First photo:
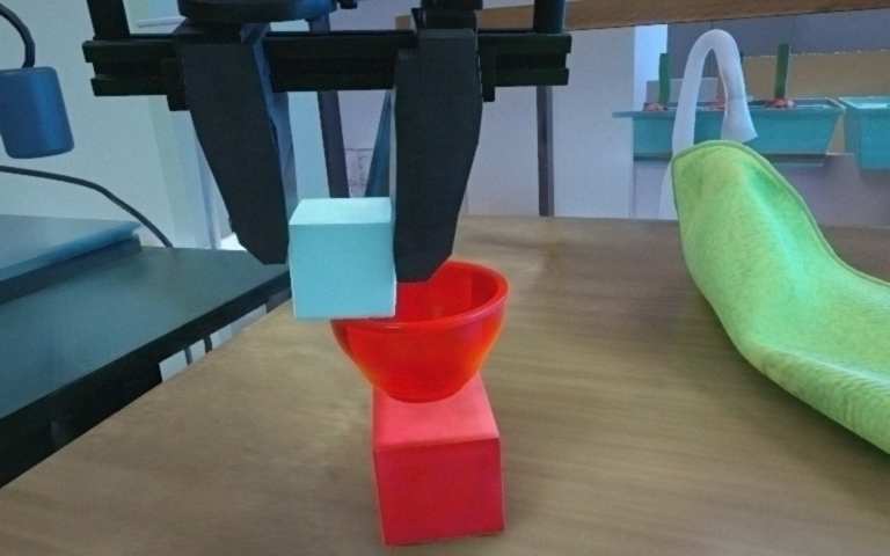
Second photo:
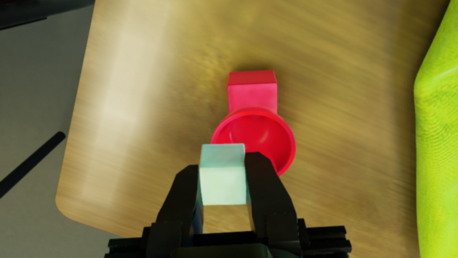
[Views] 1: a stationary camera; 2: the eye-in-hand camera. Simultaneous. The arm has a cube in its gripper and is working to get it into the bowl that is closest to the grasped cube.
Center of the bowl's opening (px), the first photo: (415, 289)
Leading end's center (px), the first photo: (348, 301)
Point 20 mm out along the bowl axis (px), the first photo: (408, 213)
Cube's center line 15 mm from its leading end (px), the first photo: (345, 242)
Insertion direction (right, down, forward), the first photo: [0.07, 0.94, 0.33]
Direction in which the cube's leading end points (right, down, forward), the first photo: [0.01, 0.94, 0.34]
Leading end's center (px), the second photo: (223, 161)
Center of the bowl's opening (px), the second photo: (252, 149)
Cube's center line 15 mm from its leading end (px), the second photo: (223, 177)
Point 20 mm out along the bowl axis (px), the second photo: (253, 170)
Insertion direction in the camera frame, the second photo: [0.05, -0.45, 0.89]
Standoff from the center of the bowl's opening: 0.9 mm
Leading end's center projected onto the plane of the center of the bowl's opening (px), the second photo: (223, 160)
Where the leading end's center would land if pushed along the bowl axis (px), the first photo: (349, 304)
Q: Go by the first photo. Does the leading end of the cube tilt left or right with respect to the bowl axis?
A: Left
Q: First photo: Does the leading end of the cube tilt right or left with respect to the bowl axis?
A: Left
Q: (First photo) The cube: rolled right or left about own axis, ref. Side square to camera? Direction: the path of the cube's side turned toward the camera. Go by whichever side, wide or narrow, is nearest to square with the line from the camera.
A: Left
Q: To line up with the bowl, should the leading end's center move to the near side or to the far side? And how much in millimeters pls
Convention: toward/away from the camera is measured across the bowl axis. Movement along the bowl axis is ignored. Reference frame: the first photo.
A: 5.8 mm to the far side
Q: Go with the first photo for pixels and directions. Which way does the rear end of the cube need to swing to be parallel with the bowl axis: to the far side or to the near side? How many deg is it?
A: 1 degree to the far side
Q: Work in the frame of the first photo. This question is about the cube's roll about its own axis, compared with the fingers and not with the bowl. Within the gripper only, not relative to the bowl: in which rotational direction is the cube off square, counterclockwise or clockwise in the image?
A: Clockwise
